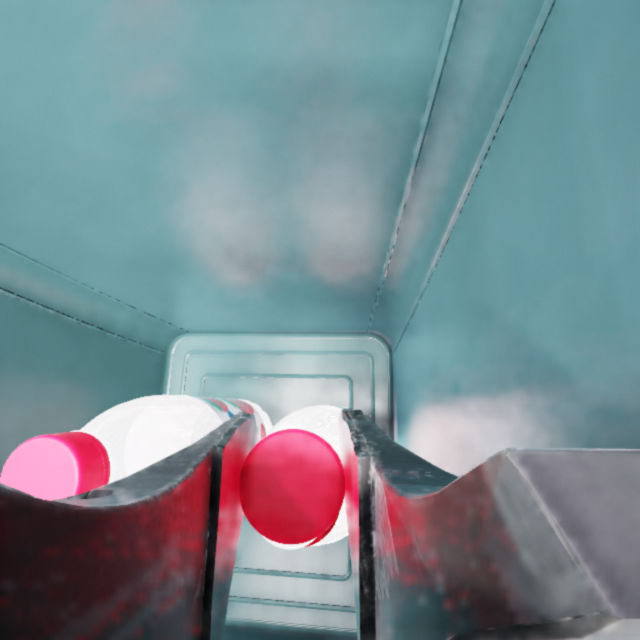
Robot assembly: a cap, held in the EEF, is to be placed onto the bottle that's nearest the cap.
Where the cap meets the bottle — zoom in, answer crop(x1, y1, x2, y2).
crop(170, 330, 400, 560)
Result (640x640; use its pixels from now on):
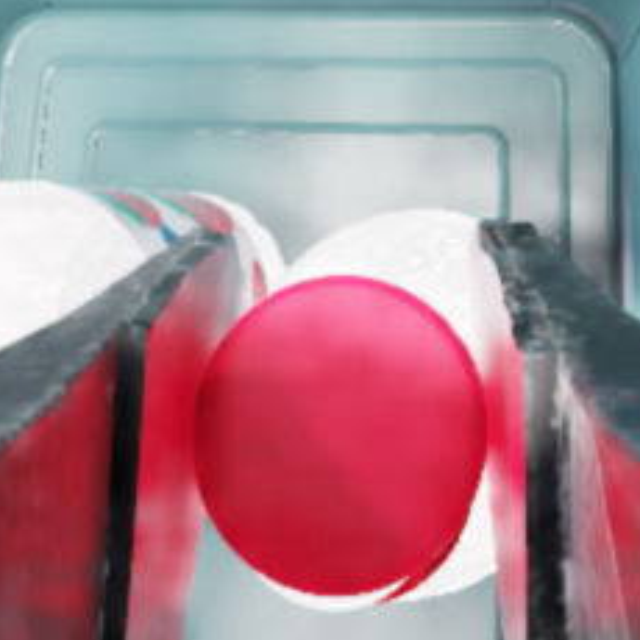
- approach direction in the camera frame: [0.12, 0.22, 0.97]
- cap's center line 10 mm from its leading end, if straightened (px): (332, 437)
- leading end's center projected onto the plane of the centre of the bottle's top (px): (353, 415)
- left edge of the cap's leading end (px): (211, 418)

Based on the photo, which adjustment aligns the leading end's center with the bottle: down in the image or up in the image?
down

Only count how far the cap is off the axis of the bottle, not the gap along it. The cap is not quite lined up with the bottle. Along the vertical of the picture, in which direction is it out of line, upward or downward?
Upward
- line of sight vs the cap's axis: 6°
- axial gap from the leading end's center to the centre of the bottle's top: 0.0032 m
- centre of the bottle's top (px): (331, 494)
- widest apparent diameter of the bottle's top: 232 px
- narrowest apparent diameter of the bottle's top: 209 px

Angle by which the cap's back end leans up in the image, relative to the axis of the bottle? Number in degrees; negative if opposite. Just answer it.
6

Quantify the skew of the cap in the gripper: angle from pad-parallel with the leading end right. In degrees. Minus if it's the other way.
1
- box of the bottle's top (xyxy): [228, 381, 437, 611]
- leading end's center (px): (349, 420)

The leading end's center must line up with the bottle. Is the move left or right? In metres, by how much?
0.0025 m left

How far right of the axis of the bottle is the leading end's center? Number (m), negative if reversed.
0.0025

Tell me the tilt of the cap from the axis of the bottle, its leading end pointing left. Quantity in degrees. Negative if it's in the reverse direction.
5

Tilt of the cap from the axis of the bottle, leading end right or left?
left
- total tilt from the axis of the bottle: 8°
